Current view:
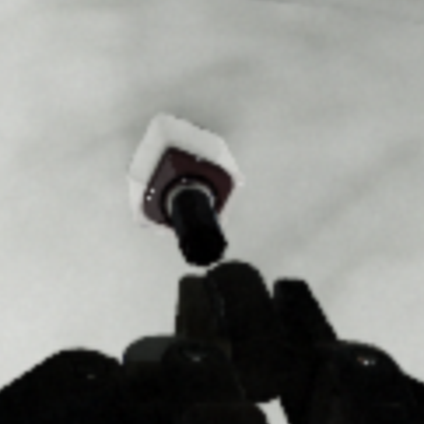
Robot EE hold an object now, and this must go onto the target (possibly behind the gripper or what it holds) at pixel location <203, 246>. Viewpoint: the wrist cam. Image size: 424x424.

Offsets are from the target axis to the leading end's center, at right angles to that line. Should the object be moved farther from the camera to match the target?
No
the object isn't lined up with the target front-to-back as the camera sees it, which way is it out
back, away from the camera
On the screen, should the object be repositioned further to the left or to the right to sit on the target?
It should be repositioned further to the left.
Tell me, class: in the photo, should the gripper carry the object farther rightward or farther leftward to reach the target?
It should carry it farther leftward.
